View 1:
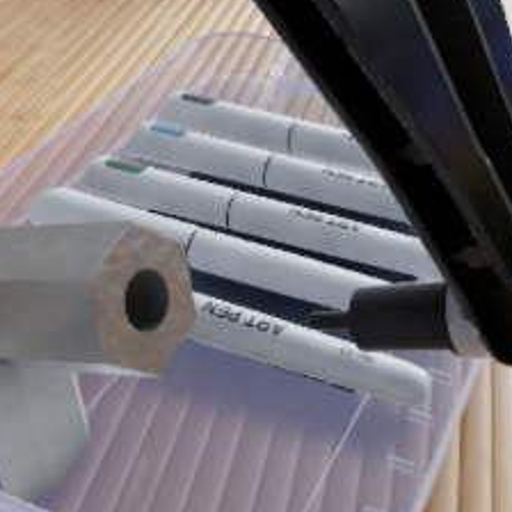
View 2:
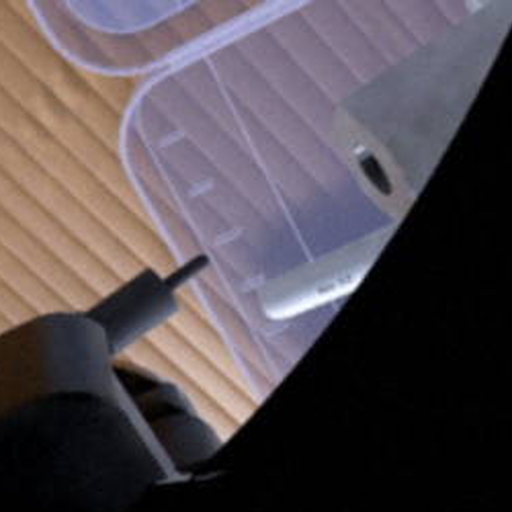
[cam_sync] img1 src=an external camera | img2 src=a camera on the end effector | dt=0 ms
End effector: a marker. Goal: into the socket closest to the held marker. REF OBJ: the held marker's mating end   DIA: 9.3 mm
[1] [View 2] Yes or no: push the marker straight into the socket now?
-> No. Swing the marker's back end 2° up in the image and 5° away from the camera, pivoting on its leading end. Move the marker 3 mm down in the image. Then slide it straight in.
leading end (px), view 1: [309, 321]
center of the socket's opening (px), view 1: [147, 300]
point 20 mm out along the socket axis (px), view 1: [246, 301]
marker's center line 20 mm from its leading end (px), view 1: [433, 314]
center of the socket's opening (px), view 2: [372, 169]
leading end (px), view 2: [208, 257]
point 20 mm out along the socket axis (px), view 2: [275, 233]
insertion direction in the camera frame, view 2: [0.84, -0.55, -0.02]
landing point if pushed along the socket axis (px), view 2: [362, 155]
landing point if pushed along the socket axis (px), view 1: [142, 317]
